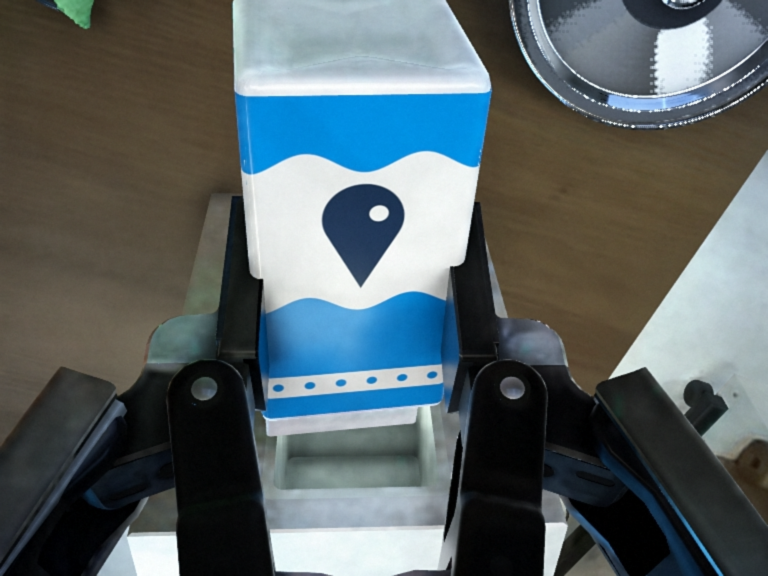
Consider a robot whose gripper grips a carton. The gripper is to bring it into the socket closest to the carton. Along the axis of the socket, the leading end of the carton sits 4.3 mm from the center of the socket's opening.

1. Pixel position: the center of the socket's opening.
[355, 425]
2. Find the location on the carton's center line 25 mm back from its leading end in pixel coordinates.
[343, 360]
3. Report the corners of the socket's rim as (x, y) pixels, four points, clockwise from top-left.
[281, 372], [425, 371], [441, 486], [272, 489]
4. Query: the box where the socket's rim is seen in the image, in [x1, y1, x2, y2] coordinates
[272, 371, 441, 489]
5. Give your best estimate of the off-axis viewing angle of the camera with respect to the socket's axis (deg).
43 degrees
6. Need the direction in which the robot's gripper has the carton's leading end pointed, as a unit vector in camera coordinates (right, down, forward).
[-0.05, 0.75, 0.66]
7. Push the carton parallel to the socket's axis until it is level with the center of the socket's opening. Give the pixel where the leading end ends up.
[341, 438]
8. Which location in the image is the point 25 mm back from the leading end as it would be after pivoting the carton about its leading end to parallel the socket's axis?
[342, 354]
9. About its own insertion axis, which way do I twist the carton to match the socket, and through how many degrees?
Clockwise, through 6 degrees.
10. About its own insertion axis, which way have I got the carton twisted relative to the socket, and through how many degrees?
Counterclockwise, through 6 degrees.
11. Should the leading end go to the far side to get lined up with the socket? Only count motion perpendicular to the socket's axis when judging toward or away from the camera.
yes
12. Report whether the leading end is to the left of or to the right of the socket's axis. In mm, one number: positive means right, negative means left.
-4
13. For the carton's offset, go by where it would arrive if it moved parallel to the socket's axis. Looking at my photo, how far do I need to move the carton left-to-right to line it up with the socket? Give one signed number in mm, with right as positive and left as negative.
+4 mm
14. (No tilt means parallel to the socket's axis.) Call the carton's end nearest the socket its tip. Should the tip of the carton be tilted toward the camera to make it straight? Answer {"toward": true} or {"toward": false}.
{"toward": true}
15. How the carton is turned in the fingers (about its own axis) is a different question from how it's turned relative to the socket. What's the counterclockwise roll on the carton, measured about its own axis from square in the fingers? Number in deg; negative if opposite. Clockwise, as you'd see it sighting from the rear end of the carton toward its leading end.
6
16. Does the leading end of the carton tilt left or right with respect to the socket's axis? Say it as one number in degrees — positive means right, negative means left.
-1
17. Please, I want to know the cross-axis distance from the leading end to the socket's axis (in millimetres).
6 mm
